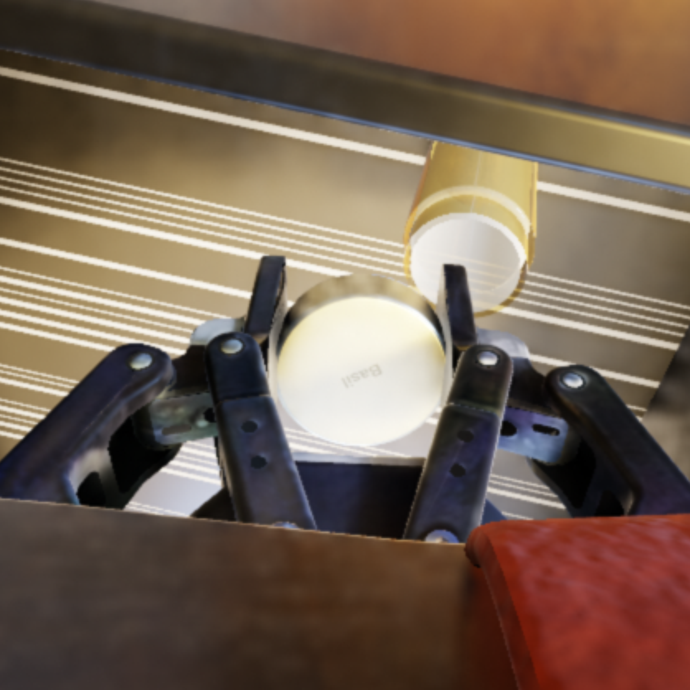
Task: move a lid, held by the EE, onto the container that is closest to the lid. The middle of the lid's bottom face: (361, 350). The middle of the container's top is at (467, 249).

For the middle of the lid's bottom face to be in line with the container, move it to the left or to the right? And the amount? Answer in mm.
right, 23.4 mm
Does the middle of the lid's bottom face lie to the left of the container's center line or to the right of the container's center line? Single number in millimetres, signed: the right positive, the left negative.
-23.4
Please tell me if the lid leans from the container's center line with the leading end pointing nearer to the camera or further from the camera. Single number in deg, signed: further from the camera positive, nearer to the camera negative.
12
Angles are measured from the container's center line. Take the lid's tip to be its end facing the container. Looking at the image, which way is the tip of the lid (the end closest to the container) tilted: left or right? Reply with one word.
left
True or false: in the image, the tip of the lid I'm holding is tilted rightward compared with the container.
False
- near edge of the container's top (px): (483, 192)
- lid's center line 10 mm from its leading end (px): (361, 369)
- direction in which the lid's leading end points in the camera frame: [-0.05, -0.46, 0.89]
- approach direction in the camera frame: [0.15, -0.60, 0.78]
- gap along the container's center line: 60.7 mm
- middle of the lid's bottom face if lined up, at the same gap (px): (448, 367)
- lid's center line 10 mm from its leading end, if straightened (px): (353, 374)
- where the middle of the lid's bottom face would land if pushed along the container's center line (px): (397, 235)
